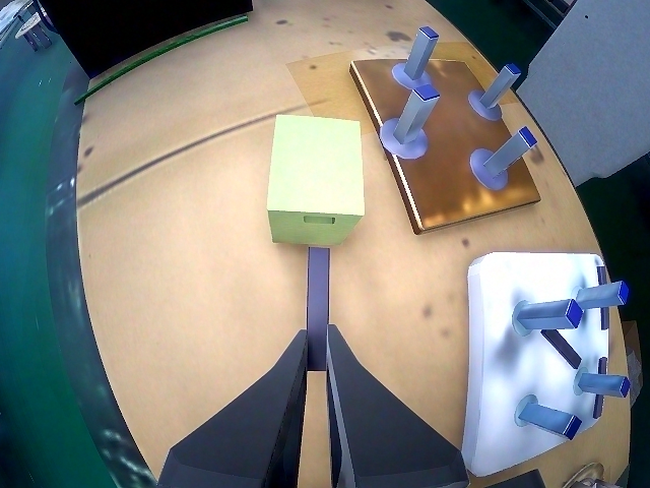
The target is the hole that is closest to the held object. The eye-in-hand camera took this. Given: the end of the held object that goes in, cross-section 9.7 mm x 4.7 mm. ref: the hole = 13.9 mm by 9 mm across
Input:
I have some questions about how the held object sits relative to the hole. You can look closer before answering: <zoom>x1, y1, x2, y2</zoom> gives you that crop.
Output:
<zoom>220, 170, 400, 350</zoom>
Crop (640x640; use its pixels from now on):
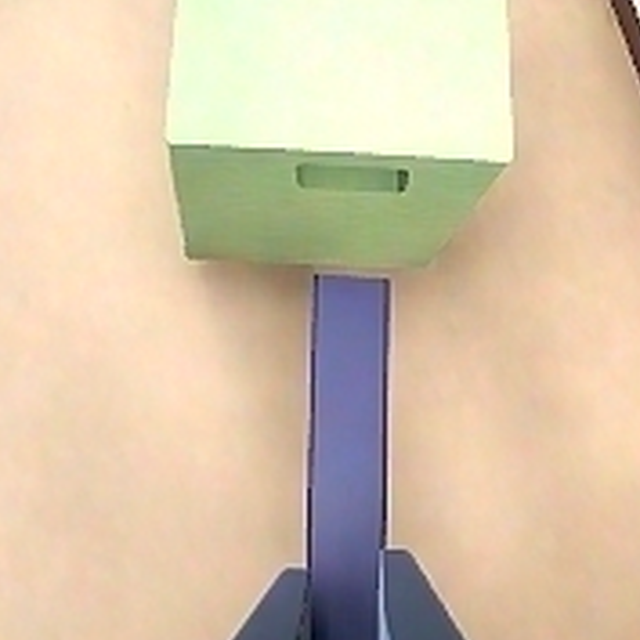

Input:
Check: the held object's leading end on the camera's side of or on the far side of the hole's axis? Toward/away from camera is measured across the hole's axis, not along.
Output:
far side

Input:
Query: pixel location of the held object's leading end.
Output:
(352, 275)

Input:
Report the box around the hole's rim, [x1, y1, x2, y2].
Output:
[295, 163, 408, 193]

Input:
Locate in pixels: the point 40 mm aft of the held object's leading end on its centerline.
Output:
(344, 612)

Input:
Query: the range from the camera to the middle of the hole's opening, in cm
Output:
11.9 cm

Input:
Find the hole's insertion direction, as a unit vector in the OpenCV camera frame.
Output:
[0.01, -0.97, 0.24]

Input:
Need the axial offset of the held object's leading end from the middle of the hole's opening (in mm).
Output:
10.4 mm

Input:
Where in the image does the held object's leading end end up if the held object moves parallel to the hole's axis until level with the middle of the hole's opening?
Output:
(353, 193)
